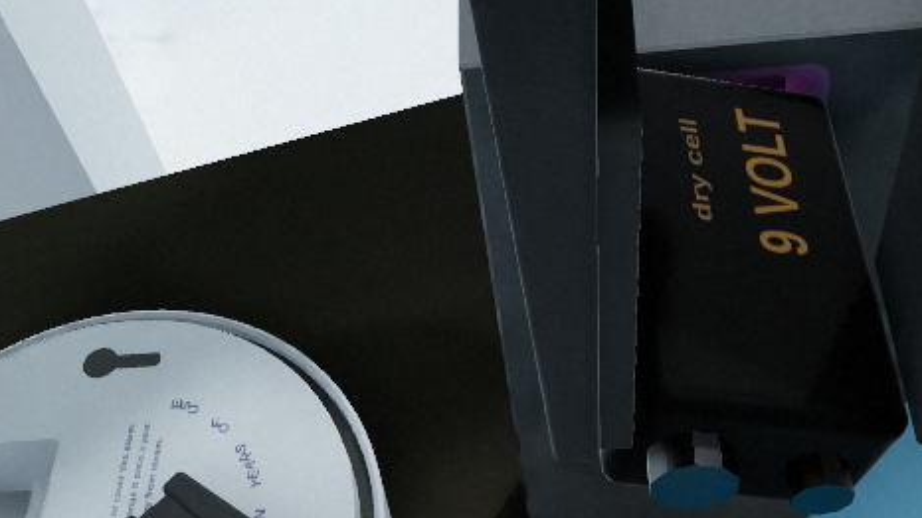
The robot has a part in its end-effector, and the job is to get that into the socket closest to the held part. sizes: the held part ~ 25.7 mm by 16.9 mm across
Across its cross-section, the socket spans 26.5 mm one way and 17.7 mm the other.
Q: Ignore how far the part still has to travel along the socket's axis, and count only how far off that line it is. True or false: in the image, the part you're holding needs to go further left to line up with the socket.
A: True
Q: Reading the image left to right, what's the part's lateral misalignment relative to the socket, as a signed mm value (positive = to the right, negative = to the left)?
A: +0.8 mm
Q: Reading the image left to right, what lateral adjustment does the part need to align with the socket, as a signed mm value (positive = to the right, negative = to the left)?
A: -0.8 mm
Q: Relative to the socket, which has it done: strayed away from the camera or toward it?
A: toward
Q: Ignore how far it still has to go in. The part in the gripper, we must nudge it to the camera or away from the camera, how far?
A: Away from the camera, 2.3 mm.
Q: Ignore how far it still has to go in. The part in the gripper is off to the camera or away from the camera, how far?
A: To the camera, 2.3 mm.
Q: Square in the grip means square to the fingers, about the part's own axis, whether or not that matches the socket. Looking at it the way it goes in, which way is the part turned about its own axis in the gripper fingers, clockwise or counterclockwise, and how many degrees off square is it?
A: 17° clockwise
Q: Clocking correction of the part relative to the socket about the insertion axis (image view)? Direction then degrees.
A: CCW 18 deg
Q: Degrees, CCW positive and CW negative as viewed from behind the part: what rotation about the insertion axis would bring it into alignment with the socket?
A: 18°
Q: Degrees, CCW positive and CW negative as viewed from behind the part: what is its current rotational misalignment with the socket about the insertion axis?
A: -18°
